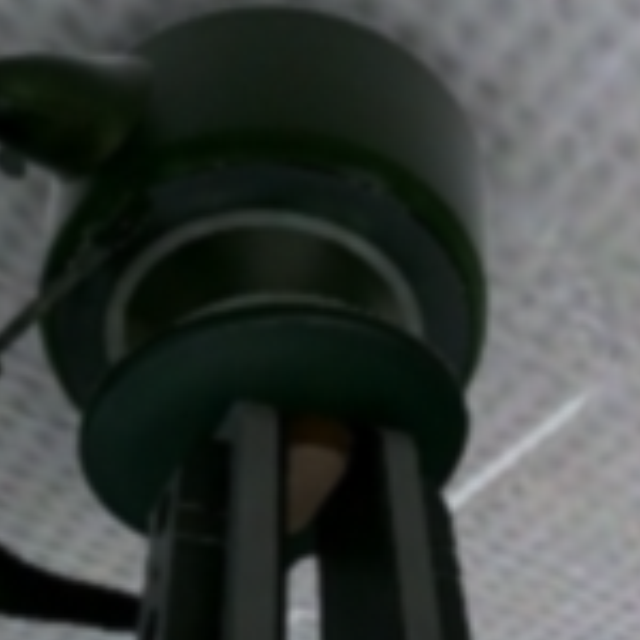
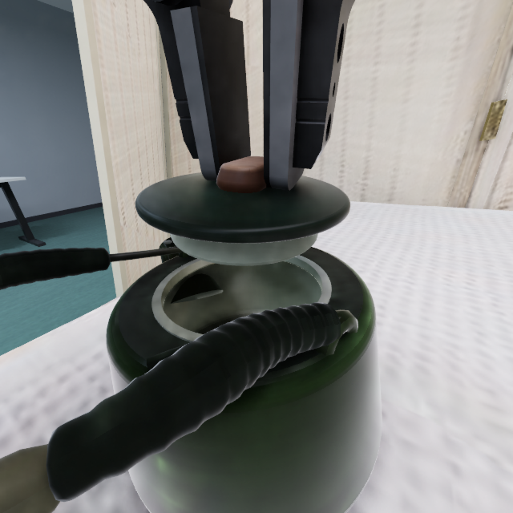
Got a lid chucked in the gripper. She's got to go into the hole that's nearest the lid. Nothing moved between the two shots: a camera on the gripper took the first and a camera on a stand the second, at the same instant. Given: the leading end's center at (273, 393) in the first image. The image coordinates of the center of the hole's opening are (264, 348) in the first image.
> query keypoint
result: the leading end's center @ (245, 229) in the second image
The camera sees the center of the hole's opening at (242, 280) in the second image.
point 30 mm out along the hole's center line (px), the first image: (257, 468)
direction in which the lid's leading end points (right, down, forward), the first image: [-0.10, -0.64, 0.76]
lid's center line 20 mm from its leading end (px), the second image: (244, 166)
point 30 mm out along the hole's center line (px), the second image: (233, 192)
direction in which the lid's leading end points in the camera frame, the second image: [-0.02, 0.86, 0.51]
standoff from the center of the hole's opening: 17.0 mm
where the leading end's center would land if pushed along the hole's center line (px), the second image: (249, 274)
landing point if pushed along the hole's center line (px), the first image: (276, 331)
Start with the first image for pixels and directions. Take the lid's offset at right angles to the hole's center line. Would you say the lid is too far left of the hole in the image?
No
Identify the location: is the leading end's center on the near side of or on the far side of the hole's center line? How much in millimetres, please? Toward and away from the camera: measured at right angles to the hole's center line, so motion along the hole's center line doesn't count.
near side, 4.3 mm
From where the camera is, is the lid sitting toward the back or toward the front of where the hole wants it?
front
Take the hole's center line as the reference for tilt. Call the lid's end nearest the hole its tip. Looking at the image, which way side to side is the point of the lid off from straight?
Left
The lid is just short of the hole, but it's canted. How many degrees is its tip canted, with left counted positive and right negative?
+5.0°
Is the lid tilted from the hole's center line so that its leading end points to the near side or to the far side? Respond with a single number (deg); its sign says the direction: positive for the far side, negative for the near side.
-5.8
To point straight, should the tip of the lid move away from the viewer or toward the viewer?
away
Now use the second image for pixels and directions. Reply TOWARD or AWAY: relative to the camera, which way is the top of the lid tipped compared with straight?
TOWARD
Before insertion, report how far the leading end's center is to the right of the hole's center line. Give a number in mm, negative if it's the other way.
2.6
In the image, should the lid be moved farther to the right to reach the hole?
No
